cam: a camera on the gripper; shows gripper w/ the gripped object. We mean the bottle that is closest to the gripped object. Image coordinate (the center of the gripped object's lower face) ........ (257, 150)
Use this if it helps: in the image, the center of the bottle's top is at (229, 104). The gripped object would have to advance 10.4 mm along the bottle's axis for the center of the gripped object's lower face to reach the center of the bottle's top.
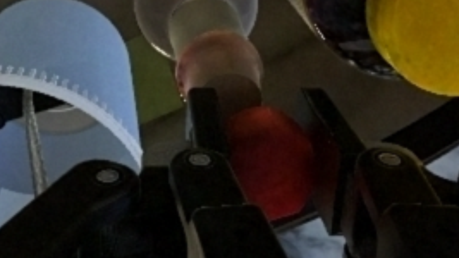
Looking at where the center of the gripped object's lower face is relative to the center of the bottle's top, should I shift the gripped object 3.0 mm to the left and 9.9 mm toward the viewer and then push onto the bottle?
Not yet. Tilt the gripped object's tail end 5 degrees away from the viewer, pivoting on its leading end. Then make that move, and guide it straight on.

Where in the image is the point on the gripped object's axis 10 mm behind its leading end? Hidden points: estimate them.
(265, 168)

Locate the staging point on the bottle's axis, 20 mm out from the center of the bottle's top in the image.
(242, 141)

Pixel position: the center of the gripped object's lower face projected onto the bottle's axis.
(235, 122)

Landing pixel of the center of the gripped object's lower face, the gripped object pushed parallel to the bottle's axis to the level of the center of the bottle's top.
(250, 130)

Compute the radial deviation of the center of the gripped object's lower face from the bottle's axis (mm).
10.3
